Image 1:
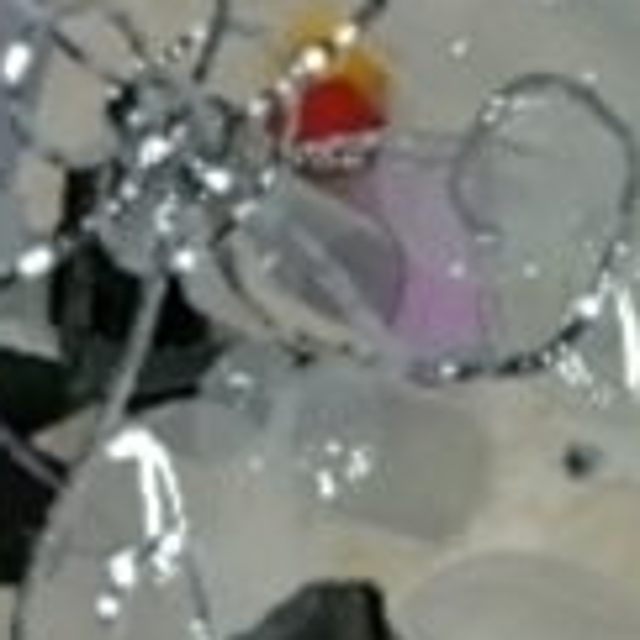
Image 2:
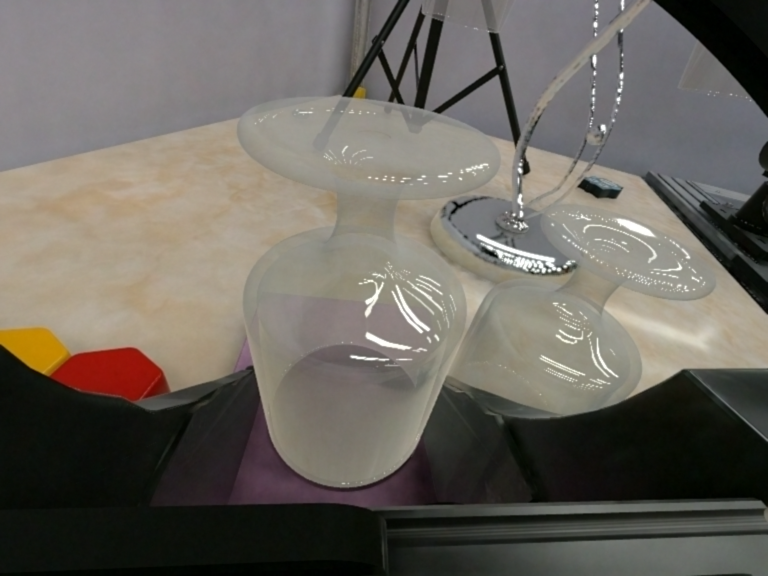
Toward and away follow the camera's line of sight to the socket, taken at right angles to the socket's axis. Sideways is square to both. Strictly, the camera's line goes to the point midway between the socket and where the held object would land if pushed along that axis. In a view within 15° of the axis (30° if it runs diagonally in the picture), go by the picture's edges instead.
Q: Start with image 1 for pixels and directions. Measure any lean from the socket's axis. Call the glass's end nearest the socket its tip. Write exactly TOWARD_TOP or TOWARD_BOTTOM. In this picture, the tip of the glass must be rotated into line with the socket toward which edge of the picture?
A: TOWARD_TOP

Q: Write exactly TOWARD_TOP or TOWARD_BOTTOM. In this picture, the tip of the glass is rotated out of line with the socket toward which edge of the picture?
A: TOWARD_BOTTOM

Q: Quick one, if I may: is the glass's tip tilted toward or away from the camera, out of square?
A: Toward
